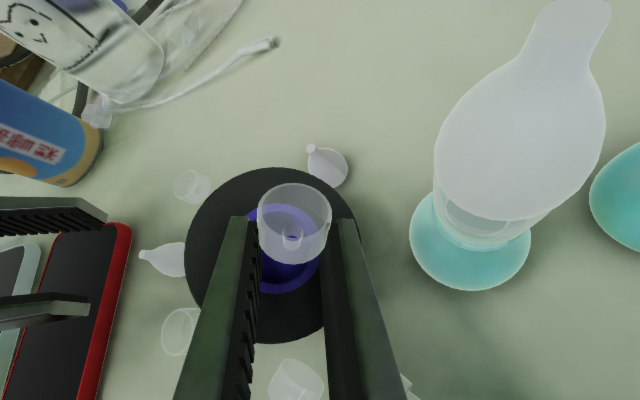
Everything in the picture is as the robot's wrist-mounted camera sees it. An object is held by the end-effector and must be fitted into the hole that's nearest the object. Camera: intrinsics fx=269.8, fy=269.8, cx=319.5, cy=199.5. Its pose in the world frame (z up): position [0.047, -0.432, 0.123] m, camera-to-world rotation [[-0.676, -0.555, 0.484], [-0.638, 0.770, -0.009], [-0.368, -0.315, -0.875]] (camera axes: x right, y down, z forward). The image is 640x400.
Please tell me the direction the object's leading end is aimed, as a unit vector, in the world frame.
[0.11, 0.56, -0.82]
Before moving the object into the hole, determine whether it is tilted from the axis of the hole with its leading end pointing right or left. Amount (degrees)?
0 degrees
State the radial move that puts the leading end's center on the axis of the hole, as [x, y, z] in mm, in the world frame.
[3.2, 2.2, 2.2]
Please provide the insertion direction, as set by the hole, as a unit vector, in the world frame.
[0.37, 0.33, -0.87]
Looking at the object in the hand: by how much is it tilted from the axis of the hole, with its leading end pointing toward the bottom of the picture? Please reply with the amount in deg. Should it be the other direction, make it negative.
+20
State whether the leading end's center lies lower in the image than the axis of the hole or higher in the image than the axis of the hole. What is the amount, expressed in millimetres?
1 mm lower
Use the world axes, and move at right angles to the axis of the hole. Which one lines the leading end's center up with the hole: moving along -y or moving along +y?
+y
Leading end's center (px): (291, 243)
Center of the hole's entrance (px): (277, 246)
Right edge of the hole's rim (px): (313, 246)
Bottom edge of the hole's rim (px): (275, 284)
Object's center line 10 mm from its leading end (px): (293, 224)
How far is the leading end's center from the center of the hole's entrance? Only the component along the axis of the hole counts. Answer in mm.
Unclear from nearly end-on: roughly 4 to 15 mm. A side view would settle it.
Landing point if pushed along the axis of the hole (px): (290, 248)
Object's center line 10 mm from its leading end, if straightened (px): (293, 236)
